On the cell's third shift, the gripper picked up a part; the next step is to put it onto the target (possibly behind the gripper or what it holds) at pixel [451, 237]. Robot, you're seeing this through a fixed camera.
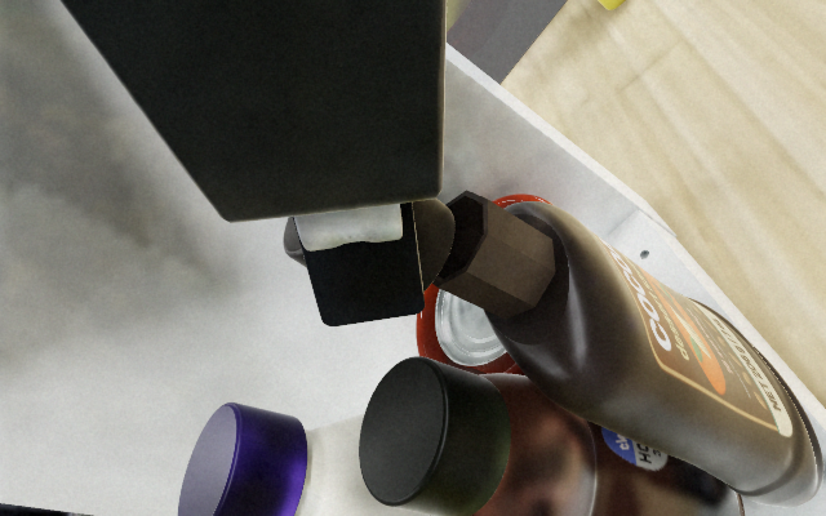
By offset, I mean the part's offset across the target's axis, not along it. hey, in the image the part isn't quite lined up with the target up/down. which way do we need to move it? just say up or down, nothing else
up

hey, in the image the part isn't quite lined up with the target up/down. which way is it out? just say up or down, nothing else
down

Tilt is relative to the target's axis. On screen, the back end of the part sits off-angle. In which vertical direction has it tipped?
Up

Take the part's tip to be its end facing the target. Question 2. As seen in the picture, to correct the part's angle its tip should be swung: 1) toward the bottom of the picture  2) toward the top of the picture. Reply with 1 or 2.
2

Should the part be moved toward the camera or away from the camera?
toward the camera

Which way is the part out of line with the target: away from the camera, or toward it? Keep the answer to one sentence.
It is out of line away from the camera.

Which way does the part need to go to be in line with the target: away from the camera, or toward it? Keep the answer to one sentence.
It needs to go toward the camera.
